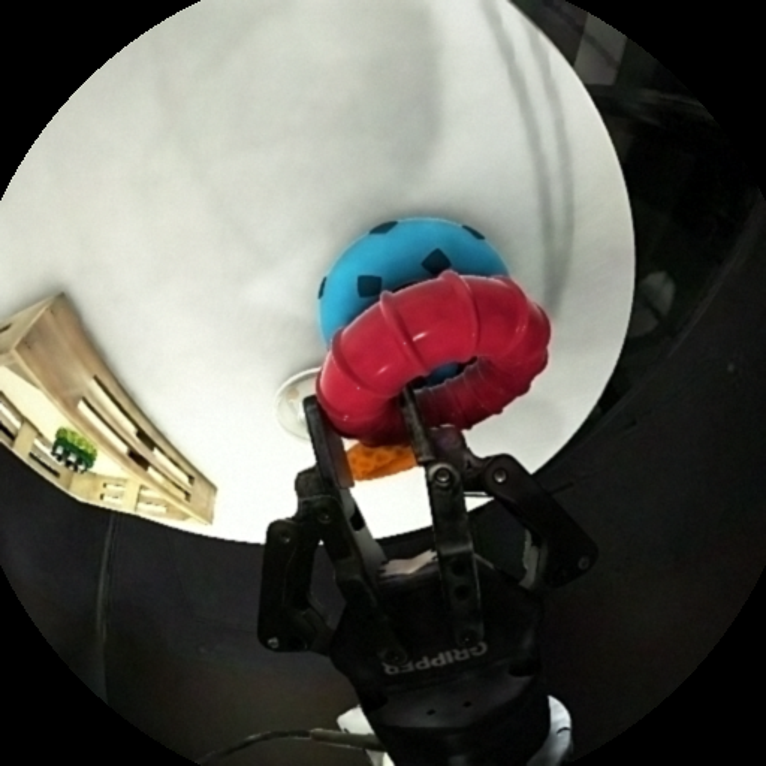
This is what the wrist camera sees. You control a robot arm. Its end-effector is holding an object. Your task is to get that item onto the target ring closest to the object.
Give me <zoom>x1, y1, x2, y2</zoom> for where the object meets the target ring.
<zoom>300, 220, 580, 500</zoom>
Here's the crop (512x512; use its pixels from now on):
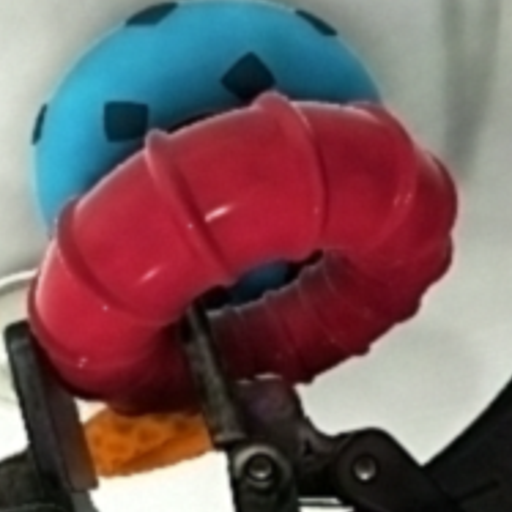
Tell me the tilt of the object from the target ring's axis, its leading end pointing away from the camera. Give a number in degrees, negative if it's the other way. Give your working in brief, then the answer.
If it were straight, the object would be seen about 45° from end-on
It's seen about 56° from end-on
Its tail end leans 56 - 45 = 11° away from the camera, so its leading end points toward the camera
=> -11
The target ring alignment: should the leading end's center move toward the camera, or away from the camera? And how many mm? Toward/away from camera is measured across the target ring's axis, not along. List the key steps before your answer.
Leading end at (233,240), target ring at (229,210)
Gap along the axis ≈ 11.2 mm
Pushed straight on, it lands at (224,209)
Its miss has a component of 2.4 px toward the camera
Scale that way ≈ 3.0 px/mm
Offset = 2.4 / 3.0 = 0.8 mm
=> away, 0.8 mm
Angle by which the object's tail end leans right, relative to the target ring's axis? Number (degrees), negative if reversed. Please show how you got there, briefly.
Leading end at (233,240)
20 mm back along its center line: (263,312)
If it were straight, that would be at (253,306)
The difference has a component of 8.2 px right
At about 4.73 px/mm, that's 8.2 / 4.73 = 1.7 mm
Its tail end leans asin(1.7 / 20) = 5° that way, so its leading end points left
=> 5
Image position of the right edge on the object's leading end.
(393,178)
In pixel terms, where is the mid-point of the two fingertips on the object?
(102,309)
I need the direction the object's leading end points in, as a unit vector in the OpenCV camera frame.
[-0.24, -0.82, 0.51]
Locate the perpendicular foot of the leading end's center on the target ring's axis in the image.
(239,240)
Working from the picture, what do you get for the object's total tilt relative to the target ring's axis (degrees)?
12 degrees
